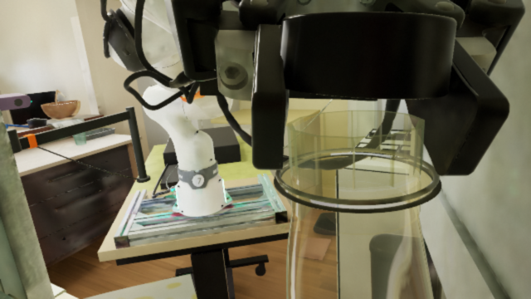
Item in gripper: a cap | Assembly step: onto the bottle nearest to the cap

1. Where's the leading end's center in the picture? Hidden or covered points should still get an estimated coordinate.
[357, 88]
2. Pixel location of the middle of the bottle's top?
[352, 121]
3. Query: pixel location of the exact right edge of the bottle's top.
[423, 119]
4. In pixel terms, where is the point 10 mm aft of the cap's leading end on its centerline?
[361, 46]
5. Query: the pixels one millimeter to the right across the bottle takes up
3.9
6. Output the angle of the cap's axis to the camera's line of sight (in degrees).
84
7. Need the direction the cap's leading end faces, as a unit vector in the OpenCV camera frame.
[-0.02, 0.96, 0.29]
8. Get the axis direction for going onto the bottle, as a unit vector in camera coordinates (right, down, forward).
[0.08, 0.96, 0.27]
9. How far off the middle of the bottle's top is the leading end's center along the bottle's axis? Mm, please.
8.9 mm
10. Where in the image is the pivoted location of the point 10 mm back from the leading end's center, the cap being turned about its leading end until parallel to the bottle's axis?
[356, 46]
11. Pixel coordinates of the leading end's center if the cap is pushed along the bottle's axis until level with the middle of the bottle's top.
[357, 122]
